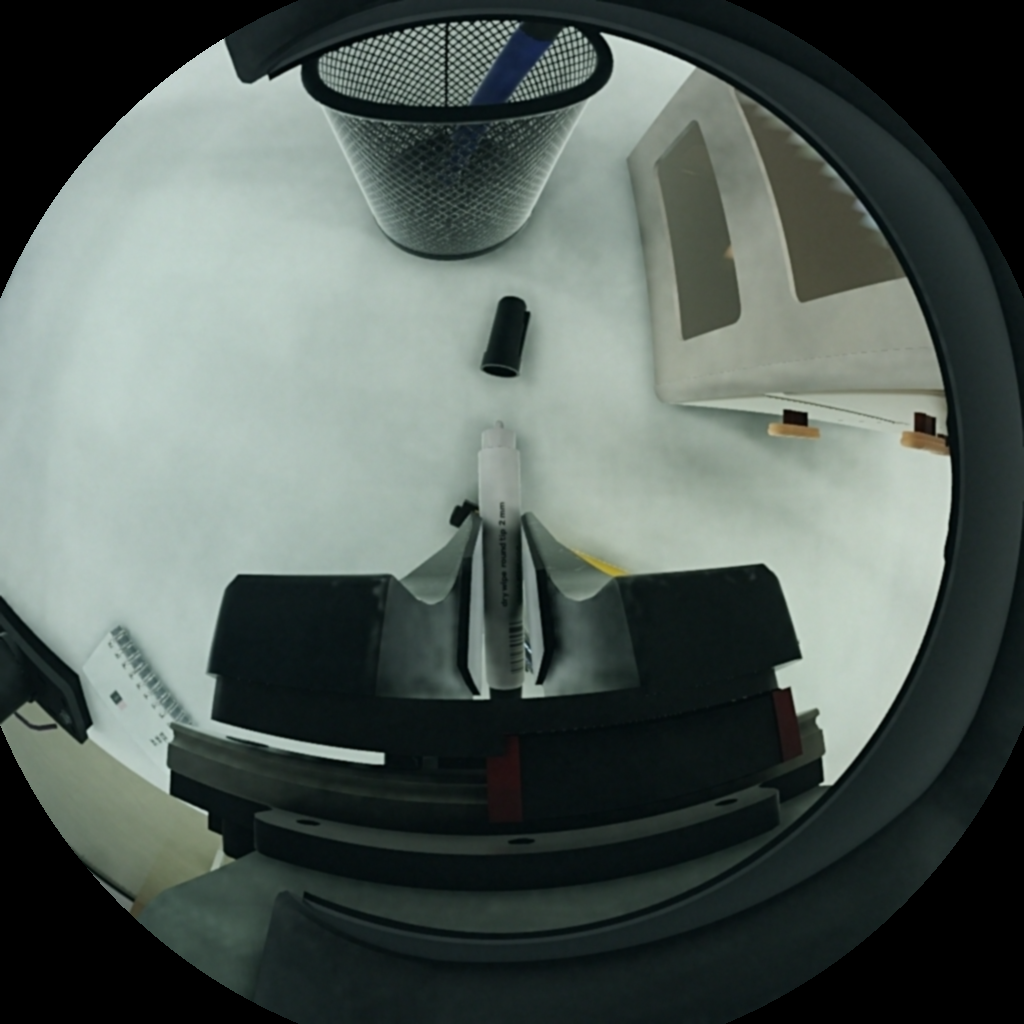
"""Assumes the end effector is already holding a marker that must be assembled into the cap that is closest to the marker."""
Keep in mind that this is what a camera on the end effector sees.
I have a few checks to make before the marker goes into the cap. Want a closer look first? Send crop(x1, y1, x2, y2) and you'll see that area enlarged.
crop(410, 330, 660, 580)
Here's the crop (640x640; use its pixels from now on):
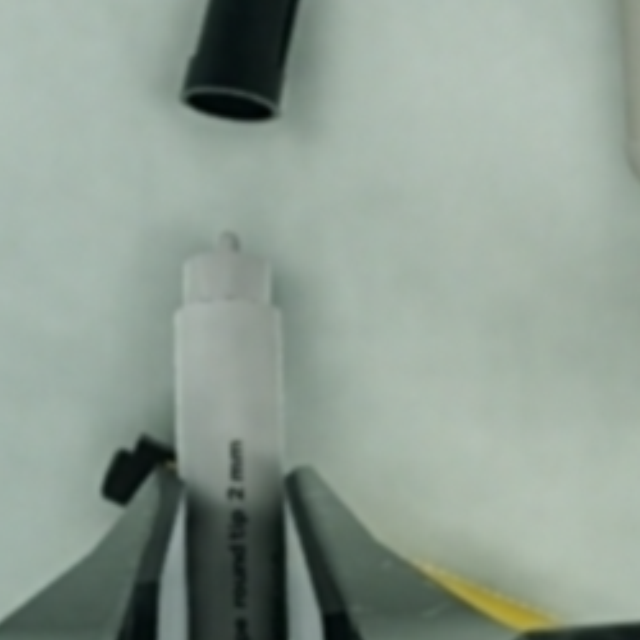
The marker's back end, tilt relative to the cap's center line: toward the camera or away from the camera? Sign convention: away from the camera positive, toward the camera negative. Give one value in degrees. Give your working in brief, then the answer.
If it were straight, the marker would be seen about 80° from end-on
It's seen about 70° from end-on
Its back end leans 80 - 70 = 10° toward the camera, so its leading end points away from the camera
Answer: -10
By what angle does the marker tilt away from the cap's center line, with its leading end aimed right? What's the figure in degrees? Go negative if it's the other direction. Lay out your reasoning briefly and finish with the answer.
Leading end at (227, 231)
50 mm back along its center line: (236, 561)
If it were straight, that would be at (174, 552)
The difference has a component of 59.4 px right
At about 6.68 px/mm, that's 59.4 / 6.68 = 8.9 mm
Its back end leans asin(8.9 / 50) = 10° that way, so its leading end points left
Answer: -10
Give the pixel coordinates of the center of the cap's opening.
(229, 106)
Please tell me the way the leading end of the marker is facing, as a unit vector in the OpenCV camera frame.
[-0.03, -0.99, 0.11]
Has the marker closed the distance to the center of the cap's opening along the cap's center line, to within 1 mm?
No
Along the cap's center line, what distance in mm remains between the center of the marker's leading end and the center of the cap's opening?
20.6 mm
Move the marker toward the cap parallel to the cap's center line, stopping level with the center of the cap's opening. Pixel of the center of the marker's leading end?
(250, 106)
